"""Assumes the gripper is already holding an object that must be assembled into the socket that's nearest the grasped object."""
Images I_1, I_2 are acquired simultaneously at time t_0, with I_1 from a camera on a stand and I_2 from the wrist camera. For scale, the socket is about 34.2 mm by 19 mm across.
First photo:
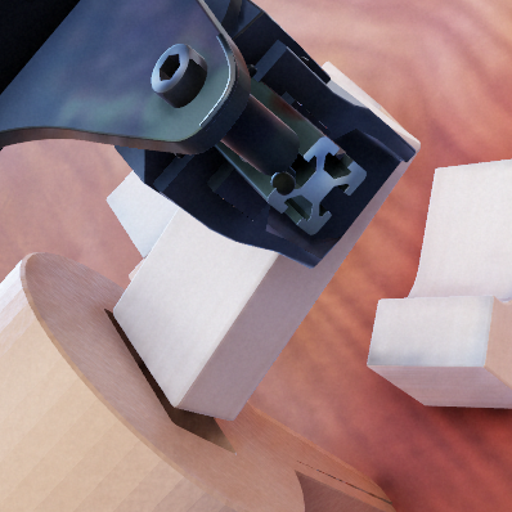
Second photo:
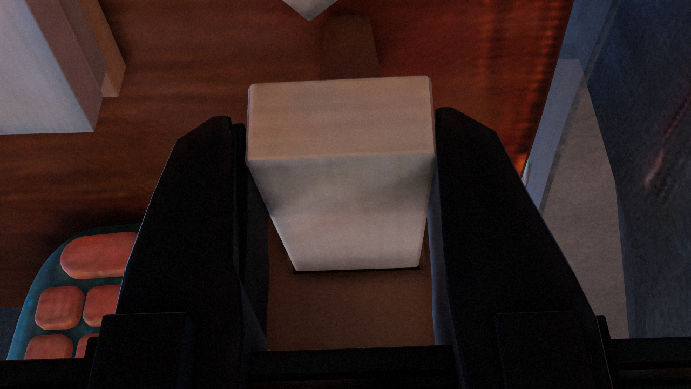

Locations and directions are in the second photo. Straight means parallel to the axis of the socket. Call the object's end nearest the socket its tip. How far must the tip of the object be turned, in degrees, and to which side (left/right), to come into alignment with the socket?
1.7 degrees, left
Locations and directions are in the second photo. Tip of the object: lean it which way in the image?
Left
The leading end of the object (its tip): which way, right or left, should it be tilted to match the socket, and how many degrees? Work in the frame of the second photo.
Left, 1.7°
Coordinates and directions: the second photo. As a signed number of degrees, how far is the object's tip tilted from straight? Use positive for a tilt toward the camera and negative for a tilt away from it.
-11.1°
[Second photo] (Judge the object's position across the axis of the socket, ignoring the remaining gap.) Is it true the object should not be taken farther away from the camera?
No
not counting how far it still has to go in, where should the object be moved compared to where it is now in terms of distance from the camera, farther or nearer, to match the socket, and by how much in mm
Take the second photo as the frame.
farther, 2.4 mm
